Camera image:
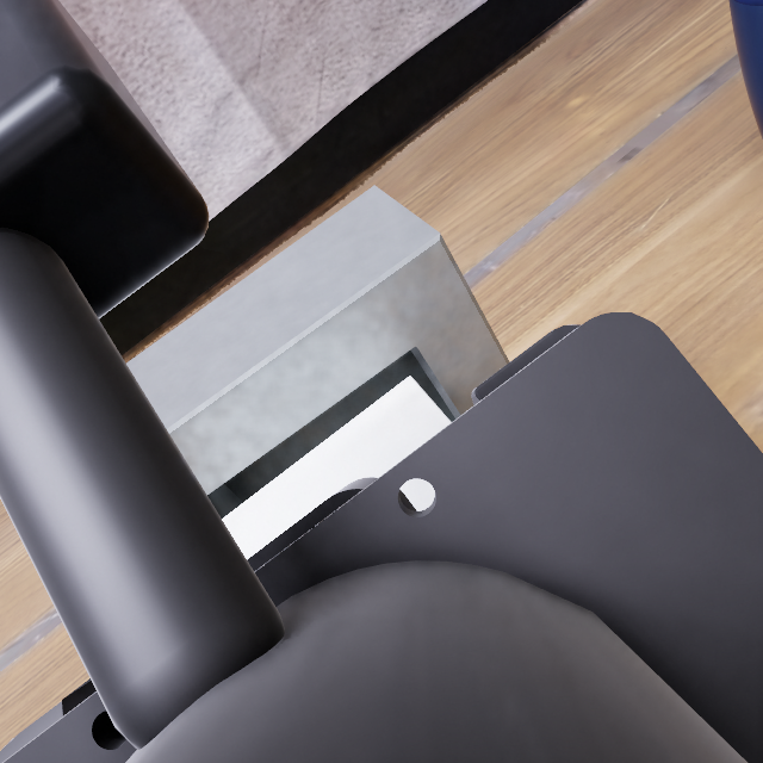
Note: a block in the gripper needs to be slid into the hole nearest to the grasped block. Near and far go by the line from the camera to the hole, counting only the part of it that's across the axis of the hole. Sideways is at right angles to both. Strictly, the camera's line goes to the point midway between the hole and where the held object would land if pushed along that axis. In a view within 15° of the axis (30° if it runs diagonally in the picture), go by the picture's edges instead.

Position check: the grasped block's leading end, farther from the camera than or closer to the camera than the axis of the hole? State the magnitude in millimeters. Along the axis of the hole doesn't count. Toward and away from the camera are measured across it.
3.4 mm farther

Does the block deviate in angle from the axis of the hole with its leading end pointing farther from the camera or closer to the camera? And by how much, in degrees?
5.2 deg farther

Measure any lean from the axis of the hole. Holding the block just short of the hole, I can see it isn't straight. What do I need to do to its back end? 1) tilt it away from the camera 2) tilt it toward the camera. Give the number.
1

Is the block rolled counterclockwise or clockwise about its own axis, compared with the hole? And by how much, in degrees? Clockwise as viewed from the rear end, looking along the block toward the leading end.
1.4 deg counterclockwise
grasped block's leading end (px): (378, 523)
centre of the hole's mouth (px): (372, 501)
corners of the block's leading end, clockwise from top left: (213, 524), (410, 374), (517, 521), (351, 648)
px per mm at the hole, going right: 3.5
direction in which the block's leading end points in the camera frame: [-0.31, -0.40, 0.86]
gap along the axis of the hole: 5.1 mm
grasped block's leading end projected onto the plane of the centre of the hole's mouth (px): (372, 511)
